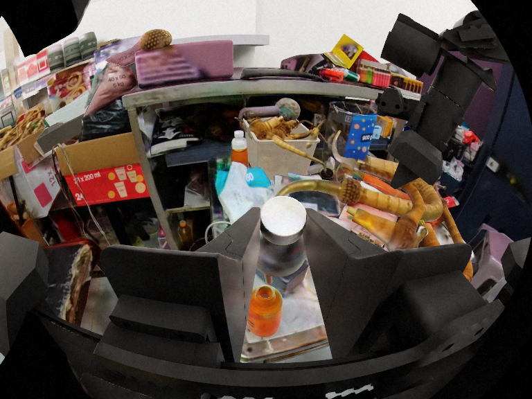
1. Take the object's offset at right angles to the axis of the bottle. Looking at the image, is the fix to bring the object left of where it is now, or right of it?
The fix is to bring it left.

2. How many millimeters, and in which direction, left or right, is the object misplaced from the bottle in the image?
2.9 mm, right

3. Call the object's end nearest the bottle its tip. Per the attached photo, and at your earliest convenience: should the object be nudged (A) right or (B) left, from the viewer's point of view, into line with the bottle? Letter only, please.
B

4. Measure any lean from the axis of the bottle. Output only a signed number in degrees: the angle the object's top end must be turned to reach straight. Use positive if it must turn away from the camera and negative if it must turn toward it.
16.7

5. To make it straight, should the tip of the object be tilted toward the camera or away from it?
The tip should be tilted 16.7° toward the camera.

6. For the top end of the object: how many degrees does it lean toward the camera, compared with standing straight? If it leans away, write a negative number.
+16.7°
